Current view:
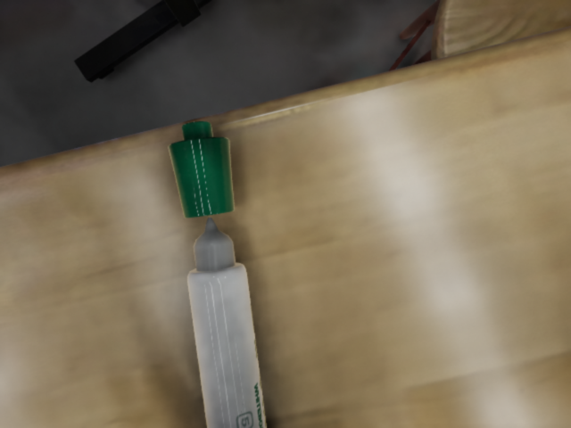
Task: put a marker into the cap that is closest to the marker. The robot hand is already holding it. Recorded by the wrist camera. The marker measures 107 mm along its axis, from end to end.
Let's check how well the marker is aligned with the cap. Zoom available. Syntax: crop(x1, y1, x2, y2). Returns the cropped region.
crop(110, 190, 330, 410)
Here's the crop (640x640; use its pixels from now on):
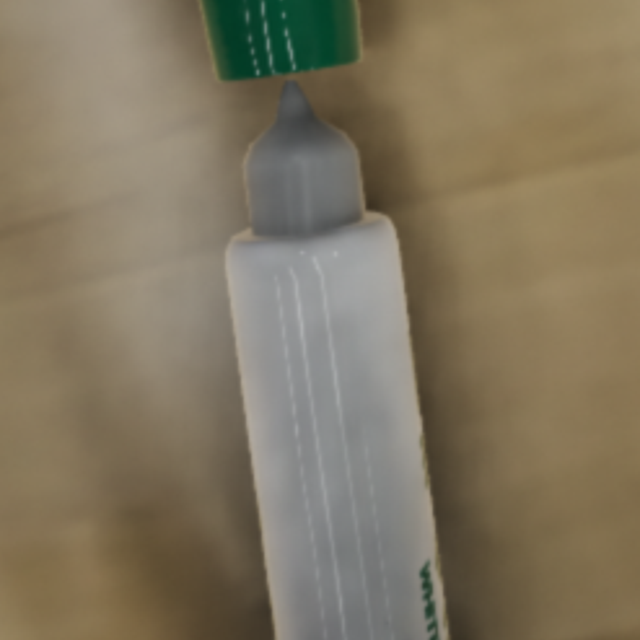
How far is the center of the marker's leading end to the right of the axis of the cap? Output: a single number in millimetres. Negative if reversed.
-0.2
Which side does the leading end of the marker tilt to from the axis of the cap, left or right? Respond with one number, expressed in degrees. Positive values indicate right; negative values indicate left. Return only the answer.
1
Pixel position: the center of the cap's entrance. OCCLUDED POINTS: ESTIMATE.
(290, 71)
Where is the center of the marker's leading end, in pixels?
(290, 80)
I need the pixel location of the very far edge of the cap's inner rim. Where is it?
(290, 69)
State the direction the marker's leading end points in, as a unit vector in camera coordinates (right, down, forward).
[-0.12, -0.99, -0.04]
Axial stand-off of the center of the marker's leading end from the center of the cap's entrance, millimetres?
0.9 mm
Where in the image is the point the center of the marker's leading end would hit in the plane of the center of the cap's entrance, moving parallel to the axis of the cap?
(288, 72)
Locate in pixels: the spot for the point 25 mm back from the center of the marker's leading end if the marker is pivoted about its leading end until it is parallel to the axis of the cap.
(325, 319)
